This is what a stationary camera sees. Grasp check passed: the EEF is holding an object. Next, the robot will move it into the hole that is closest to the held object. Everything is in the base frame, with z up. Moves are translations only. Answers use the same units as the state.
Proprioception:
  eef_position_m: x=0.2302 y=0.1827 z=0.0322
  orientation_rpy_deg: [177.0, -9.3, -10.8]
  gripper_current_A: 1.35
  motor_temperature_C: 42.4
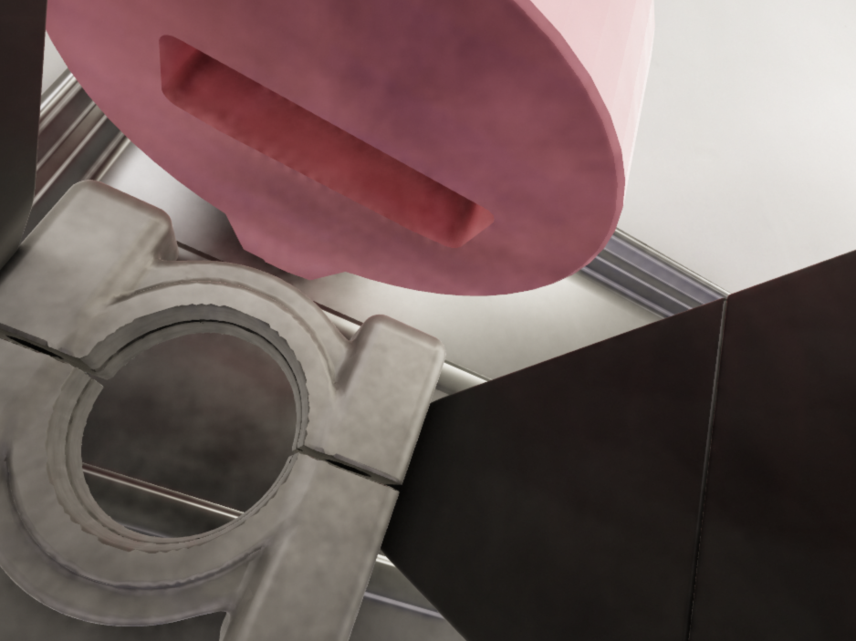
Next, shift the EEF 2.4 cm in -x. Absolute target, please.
x=0.2062 y=0.1827 z=0.0322
